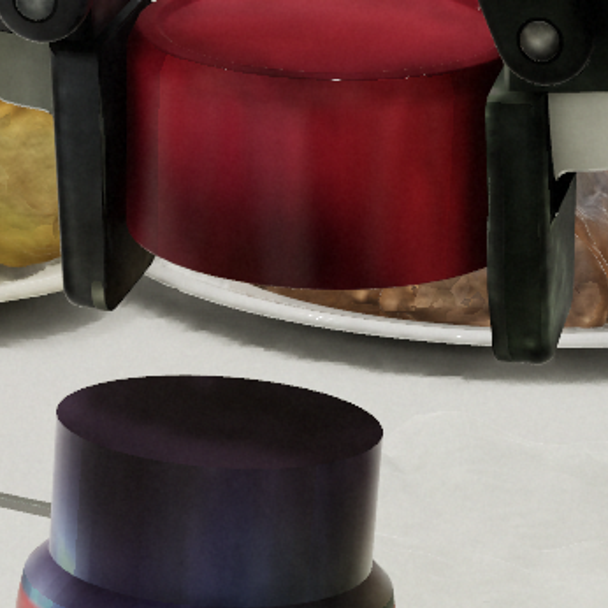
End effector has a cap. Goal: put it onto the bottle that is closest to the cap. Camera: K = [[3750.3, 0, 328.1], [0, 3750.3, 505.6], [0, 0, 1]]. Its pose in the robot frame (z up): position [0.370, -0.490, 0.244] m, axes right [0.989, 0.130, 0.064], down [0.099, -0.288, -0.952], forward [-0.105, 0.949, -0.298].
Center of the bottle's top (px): (219, 418)
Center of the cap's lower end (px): (325, 225)
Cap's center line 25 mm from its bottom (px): (331, 39)
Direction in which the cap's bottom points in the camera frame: [-0.03, 0.92, 0.40]
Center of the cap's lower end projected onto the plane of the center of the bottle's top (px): (314, 387)
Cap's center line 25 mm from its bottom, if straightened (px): (337, 35)
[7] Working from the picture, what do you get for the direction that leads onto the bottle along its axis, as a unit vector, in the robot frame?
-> [0.00, 0.00, -1.00]
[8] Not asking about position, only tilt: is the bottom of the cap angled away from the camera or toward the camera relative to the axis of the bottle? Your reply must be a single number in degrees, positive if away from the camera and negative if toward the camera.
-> 6
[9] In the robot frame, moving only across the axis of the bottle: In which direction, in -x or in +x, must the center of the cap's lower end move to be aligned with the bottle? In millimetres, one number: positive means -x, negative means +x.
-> 9.8
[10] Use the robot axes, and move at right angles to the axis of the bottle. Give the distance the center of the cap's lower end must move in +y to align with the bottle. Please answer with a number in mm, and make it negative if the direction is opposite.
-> -18.7
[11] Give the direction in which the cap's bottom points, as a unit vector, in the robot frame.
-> [0.02, 0.11, -0.99]
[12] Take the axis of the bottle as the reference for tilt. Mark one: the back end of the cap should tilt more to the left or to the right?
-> right
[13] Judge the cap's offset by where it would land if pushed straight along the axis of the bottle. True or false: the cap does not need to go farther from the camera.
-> True
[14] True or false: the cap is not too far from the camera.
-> False
